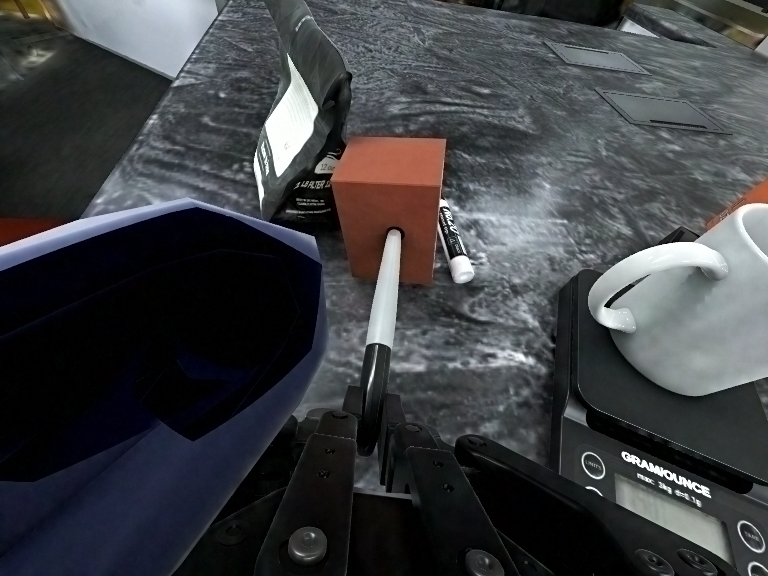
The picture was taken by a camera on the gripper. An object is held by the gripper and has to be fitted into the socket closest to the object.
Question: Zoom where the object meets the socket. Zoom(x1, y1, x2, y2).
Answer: zoom(360, 200, 460, 300)
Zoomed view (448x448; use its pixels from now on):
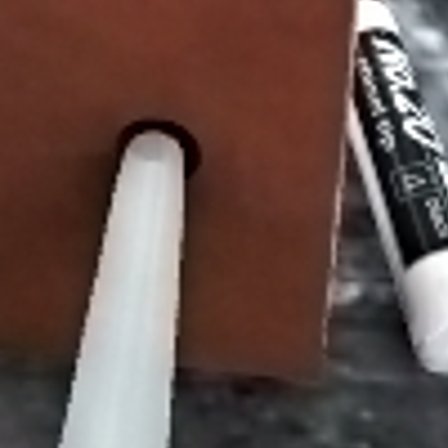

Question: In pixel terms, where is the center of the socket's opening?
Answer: (157, 152)

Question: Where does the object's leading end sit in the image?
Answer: (156, 144)

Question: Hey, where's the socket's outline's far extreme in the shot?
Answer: (150, 182)

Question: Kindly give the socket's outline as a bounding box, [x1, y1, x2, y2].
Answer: [114, 118, 200, 184]

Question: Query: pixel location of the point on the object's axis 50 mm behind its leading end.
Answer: (119, 406)

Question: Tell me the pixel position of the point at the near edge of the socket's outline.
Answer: (165, 120)

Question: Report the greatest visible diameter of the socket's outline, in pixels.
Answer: 87 px

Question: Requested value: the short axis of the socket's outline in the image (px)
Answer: 64 px

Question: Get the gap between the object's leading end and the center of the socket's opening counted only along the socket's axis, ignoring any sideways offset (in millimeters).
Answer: 0.2 mm

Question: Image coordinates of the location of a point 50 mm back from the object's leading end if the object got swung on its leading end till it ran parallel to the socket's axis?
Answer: (95, 403)

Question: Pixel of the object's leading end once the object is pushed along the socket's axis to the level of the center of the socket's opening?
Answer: (156, 143)

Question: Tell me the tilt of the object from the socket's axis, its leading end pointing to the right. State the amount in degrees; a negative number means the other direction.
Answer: -4

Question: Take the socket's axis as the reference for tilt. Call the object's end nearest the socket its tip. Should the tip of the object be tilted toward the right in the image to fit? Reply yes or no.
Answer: yes

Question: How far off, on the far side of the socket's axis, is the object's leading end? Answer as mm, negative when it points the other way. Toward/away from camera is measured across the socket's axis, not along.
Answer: -1.7

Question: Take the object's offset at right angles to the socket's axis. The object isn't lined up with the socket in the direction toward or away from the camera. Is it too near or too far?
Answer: Too near

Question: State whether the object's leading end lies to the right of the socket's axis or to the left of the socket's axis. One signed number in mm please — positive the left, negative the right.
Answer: 0.5

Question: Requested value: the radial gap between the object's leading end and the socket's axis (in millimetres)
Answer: 1.8 mm
